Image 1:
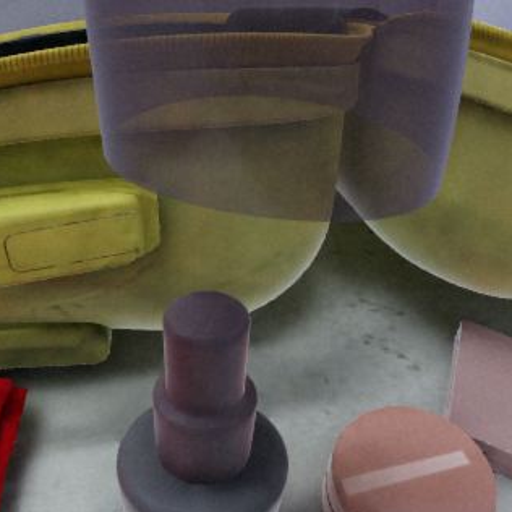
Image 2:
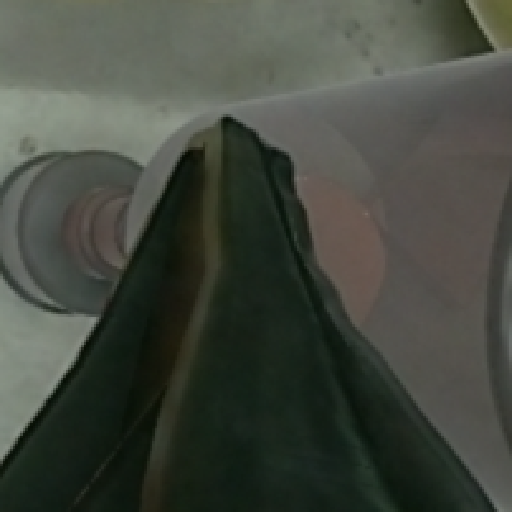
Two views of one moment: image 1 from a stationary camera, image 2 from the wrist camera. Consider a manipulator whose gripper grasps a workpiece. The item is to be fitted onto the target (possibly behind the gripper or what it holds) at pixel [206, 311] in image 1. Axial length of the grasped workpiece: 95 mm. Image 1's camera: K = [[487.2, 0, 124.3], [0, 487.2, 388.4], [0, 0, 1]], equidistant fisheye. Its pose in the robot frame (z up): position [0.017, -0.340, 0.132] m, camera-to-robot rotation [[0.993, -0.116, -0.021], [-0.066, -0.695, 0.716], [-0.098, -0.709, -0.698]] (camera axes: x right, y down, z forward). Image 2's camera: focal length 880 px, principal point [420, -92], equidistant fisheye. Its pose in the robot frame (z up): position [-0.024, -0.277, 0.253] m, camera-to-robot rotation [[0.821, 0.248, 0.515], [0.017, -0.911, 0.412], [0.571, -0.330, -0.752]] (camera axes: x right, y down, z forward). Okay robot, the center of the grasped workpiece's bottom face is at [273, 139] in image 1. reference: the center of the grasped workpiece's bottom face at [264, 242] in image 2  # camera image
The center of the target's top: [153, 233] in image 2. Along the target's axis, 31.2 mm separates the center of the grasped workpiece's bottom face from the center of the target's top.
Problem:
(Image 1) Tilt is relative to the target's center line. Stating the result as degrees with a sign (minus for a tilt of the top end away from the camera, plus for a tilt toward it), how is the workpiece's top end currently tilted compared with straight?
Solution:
+4°

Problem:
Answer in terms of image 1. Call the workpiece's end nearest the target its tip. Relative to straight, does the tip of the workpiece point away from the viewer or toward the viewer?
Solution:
away

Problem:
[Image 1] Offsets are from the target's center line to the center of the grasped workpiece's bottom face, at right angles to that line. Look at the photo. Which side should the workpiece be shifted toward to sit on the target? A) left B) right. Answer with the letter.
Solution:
A
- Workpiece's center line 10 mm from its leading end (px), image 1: [276, 75]
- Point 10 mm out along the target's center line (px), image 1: [207, 263]
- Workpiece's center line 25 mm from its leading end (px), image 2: [333, 253]
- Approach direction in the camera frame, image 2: [-0.57, 0.33, 0.75]
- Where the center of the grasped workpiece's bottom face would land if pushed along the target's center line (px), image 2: [200, 242]
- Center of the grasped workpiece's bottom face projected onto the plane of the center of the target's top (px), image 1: [263, 309]
